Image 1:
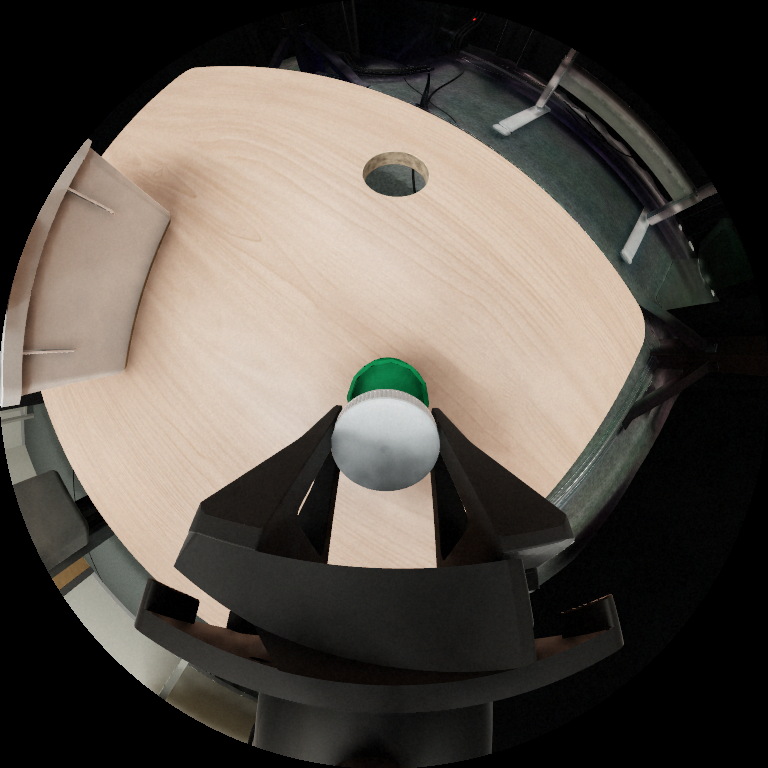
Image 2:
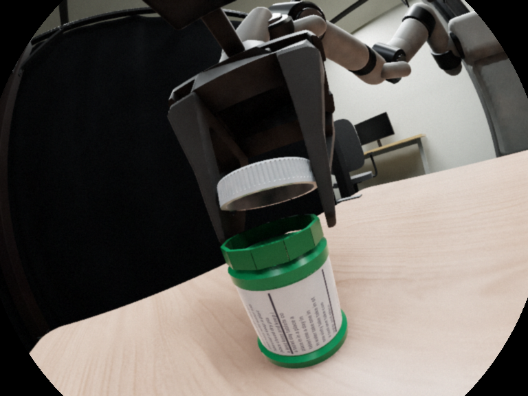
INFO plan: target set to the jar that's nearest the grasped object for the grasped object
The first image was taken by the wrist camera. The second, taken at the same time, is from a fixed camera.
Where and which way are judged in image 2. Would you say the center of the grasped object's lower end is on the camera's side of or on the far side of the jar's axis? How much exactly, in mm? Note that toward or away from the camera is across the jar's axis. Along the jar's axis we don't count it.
12.8 mm to the far side
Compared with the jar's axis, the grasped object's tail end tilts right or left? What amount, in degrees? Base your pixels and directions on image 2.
4° right
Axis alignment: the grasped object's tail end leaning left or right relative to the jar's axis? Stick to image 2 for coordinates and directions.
right
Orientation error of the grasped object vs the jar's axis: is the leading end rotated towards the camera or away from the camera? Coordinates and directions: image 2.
towards
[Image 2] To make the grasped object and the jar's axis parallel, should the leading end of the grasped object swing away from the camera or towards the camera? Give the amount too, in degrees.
12° away
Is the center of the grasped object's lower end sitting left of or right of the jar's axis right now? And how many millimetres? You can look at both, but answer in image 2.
4.1 mm right
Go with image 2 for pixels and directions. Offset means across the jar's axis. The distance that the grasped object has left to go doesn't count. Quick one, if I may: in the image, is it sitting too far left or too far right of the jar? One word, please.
right
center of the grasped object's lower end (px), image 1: [385, 438]
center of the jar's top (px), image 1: [387, 401]
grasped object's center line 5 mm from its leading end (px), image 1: [385, 444]
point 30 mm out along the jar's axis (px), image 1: [388, 415]
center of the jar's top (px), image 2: [269, 230]
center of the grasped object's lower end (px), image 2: [270, 198]
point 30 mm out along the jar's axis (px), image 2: [242, 147]
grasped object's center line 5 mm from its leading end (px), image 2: [267, 186]
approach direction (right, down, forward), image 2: [0.31, 0.95, 0.03]
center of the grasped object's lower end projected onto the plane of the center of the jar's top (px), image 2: [277, 220]
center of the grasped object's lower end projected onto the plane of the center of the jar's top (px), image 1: [385, 431]
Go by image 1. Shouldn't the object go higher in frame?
Yes
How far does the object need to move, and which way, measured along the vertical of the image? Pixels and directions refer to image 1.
13.4 mm toward the top
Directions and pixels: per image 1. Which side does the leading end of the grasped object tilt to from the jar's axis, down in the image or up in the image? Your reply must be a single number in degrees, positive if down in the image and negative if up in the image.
-13
